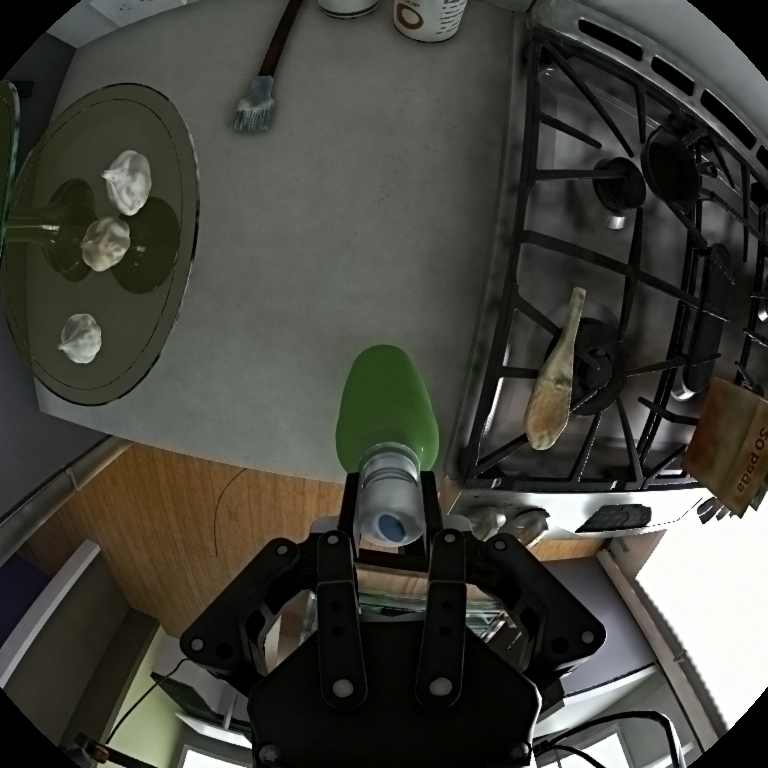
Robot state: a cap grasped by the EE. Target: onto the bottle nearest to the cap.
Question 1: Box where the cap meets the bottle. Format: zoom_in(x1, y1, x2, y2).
zoom_in(350, 440, 450, 540)
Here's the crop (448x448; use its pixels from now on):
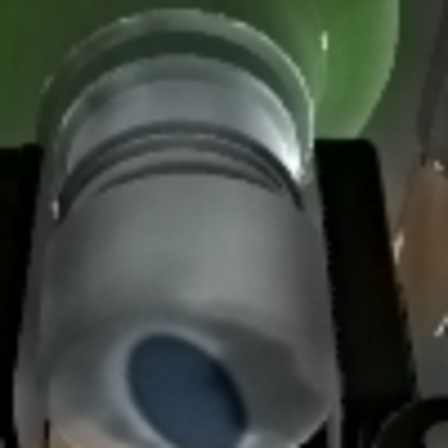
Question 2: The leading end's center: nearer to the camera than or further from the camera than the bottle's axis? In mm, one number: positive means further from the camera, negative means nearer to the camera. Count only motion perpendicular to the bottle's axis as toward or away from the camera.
-0.7
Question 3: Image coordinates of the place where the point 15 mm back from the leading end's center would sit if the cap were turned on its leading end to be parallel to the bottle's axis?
(190, 368)
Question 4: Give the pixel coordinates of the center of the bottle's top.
(182, 258)
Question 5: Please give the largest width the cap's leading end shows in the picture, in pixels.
284 px
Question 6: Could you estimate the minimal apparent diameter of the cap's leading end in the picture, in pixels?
191 px
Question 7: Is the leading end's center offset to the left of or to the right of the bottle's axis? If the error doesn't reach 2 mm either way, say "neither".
neither
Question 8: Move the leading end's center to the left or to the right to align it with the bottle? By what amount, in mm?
Left, 0.3 mm
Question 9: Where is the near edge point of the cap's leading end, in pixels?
(181, 172)
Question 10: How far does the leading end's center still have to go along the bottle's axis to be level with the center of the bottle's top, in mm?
3.8 mm
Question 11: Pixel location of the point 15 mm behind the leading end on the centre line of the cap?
(187, 383)
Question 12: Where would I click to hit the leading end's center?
(186, 274)
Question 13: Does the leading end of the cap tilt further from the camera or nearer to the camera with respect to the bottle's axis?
Nearer
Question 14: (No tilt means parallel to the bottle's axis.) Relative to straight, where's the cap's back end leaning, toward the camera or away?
It's leaning away from the camera.
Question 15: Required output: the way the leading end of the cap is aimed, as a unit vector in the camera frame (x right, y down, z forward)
[0.01, -0.45, 0.89]
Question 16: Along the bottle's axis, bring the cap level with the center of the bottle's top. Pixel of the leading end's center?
(185, 253)
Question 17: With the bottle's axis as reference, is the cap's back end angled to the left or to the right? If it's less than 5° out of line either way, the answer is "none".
none
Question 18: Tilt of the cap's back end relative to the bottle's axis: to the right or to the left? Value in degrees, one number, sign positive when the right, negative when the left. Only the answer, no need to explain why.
-1.5
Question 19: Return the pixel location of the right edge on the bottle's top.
(302, 252)
